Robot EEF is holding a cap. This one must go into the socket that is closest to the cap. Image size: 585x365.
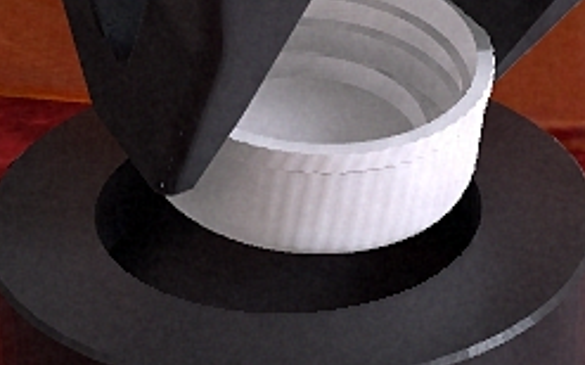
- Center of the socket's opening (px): (287, 204)
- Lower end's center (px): (306, 156)
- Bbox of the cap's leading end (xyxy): [142, 62, 471, 262]
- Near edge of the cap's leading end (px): (308, 263)
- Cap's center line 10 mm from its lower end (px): (312, 76)
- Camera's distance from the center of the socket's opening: 23.6 cm
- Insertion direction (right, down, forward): [0.05, 0.88, 0.47]
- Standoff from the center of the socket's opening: 3.0 mm
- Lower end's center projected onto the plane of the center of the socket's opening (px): (307, 182)
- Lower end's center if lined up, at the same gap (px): (286, 179)
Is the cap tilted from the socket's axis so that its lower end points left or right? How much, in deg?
5 degrees left
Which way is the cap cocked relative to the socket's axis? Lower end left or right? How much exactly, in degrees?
5 degrees left
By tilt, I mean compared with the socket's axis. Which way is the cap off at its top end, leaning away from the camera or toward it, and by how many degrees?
Toward the camera, 7°
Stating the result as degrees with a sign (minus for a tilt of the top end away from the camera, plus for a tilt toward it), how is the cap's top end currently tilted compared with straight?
+7°
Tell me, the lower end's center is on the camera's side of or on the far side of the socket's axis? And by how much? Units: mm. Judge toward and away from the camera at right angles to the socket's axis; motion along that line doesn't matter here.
4.3 mm to the far side
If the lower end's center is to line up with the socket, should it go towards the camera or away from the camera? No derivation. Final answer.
Towards
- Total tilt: 9 degrees
